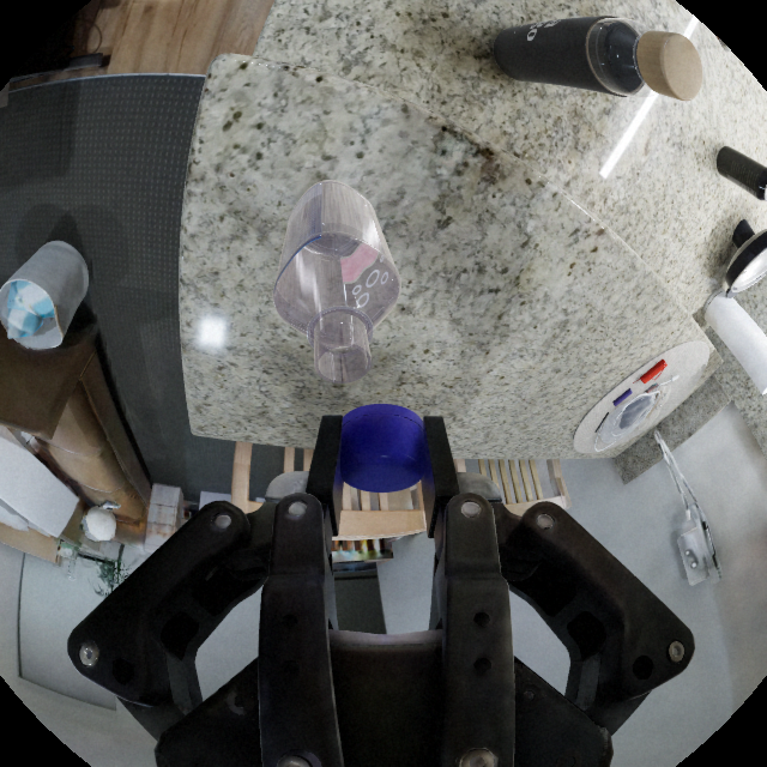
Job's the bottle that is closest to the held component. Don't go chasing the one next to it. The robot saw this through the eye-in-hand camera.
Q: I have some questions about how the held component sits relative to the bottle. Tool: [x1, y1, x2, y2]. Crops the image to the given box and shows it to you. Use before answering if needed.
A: [240, 260, 500, 520]
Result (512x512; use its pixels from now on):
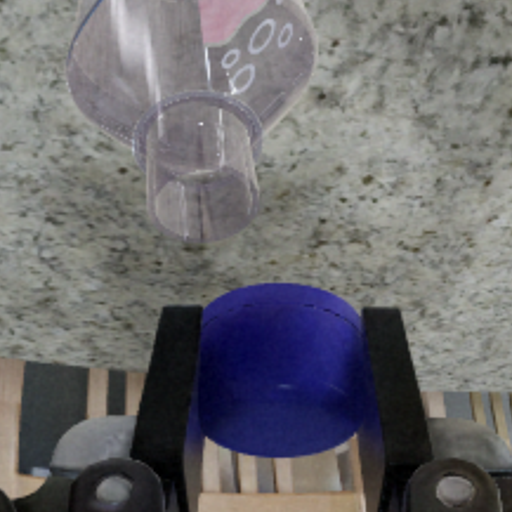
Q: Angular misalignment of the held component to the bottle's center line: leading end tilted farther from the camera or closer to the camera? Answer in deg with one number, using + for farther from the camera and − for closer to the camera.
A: 1
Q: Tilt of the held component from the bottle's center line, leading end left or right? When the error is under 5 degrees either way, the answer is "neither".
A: right
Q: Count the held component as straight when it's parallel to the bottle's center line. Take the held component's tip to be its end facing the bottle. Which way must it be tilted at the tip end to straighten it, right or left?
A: left
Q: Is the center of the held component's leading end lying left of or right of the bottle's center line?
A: right
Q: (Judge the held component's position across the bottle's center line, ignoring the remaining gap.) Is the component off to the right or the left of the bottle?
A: It's off to the right.
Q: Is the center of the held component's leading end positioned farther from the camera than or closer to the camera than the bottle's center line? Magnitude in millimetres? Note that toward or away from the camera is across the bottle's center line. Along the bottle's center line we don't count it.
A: 5 mm closer
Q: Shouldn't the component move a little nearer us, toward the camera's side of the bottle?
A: No
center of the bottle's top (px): (203, 205)
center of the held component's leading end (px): (279, 331)
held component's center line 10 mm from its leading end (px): (279, 380)
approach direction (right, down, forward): [-0.15, -0.76, 0.64]
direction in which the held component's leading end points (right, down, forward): [0.00, -0.76, 0.65]
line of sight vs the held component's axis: 57 degrees
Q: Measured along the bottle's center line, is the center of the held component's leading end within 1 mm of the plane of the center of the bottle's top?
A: no
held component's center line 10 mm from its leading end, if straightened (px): (287, 379)
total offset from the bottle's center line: 12 mm
